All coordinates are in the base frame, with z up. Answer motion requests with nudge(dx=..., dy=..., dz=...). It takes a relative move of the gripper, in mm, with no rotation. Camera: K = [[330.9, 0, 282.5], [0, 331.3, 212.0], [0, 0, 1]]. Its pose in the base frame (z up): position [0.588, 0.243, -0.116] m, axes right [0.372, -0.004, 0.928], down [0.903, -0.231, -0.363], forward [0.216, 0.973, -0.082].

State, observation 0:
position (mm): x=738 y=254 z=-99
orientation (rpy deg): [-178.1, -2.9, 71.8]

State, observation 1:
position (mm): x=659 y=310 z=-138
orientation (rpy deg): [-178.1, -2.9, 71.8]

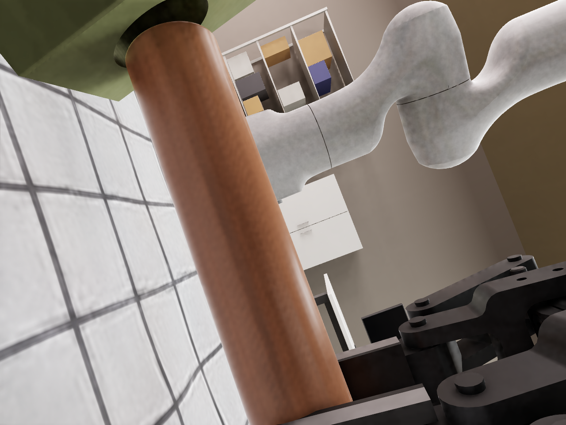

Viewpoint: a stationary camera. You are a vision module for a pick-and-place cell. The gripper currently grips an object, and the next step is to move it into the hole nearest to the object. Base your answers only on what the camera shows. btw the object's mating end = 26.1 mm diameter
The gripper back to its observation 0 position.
nudge(dx=79, dy=-56, dz=39)

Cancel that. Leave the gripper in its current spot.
nudge(dx=0, dy=0, dz=0)
